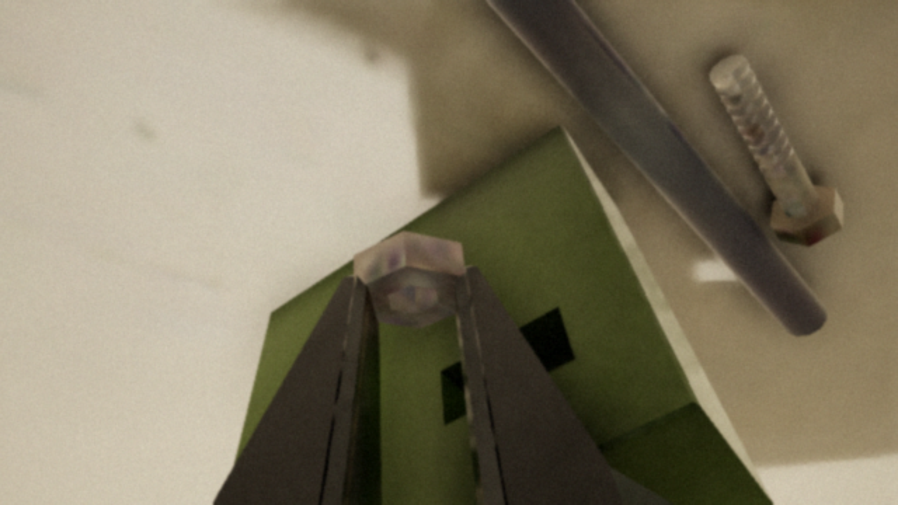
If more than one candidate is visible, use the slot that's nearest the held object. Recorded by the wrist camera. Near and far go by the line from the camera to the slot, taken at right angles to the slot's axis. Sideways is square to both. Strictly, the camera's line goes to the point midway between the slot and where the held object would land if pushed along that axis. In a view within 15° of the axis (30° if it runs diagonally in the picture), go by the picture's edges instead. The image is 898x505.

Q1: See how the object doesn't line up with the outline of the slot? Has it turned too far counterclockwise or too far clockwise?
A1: clockwise

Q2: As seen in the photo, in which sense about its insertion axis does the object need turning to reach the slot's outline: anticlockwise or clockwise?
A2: anticlockwise

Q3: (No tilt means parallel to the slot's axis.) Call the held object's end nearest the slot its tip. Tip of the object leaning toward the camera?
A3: No

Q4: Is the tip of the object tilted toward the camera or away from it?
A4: away

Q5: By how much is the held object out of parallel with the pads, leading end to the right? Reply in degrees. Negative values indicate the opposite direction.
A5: 31.9

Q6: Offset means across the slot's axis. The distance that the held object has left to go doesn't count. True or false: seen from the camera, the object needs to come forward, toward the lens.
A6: True
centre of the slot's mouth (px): [502, 365]
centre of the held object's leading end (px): [442, 302]
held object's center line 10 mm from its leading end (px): [383, 263]
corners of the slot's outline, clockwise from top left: [440, 371], [558, 306], [574, 358], [444, 425]
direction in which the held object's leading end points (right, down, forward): [0.56, 0.43, 0.71]
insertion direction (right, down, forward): [0.58, 0.63, 0.51]
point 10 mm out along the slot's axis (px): [449, 313]
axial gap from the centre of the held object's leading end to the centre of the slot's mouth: 9.7 mm
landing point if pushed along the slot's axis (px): [491, 352]
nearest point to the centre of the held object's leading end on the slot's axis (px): [451, 314]
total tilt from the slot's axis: 16.4°
